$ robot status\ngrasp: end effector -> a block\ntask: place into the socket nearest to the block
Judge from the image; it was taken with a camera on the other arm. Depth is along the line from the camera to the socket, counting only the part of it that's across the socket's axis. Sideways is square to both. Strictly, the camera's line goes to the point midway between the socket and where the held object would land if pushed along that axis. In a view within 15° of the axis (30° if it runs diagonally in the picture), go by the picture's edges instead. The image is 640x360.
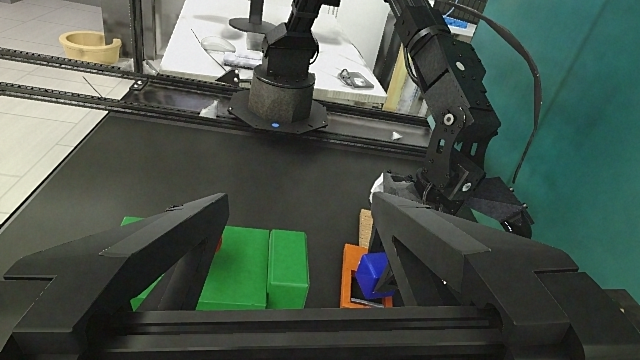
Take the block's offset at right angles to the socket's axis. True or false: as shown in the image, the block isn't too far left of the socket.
True
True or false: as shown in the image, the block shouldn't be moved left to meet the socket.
False
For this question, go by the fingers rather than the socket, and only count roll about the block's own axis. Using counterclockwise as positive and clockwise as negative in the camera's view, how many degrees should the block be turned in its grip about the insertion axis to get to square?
-11°
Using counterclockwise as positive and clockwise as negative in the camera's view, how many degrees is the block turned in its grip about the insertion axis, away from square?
+11°
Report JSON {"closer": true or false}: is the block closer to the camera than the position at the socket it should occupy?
{"closer": false}
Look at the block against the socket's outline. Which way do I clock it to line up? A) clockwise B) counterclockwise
A
